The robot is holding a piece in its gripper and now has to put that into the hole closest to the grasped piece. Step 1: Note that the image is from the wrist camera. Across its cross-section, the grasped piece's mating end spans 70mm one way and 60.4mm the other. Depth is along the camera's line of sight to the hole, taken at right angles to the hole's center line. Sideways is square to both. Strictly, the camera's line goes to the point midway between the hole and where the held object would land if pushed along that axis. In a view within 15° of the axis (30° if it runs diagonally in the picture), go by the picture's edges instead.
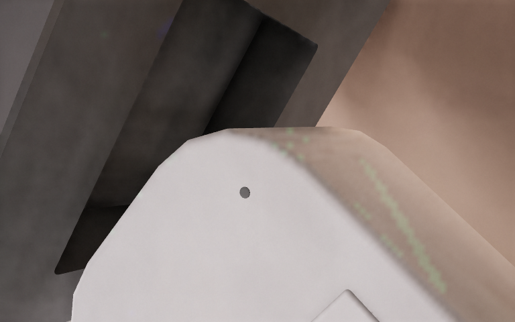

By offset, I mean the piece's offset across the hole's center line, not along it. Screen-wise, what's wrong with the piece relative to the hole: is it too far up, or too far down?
It's too far down on the screen.

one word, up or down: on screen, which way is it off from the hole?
down

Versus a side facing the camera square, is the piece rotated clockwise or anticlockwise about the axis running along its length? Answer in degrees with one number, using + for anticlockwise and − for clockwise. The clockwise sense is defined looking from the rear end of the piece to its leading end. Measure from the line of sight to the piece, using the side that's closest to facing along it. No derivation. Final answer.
30.2

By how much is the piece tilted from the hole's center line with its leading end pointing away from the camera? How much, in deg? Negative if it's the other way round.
-8.1

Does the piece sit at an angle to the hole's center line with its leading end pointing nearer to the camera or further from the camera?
nearer

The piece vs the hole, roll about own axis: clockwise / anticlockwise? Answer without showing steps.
anticlockwise

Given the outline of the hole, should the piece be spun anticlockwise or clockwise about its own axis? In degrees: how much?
2.5 degrees clockwise

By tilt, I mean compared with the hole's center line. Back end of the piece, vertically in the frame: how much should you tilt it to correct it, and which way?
8.8°, up

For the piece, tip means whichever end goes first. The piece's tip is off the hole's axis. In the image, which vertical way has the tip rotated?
Up

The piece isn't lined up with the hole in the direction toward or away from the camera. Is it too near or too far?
Too near
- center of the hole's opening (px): [205, 144]
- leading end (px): [202, 196]
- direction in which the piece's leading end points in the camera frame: [-0.66, -0.69, 0.28]
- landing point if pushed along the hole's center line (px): [177, 175]
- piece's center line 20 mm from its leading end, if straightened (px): [261, 245]
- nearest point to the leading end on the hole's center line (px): [230, 163]
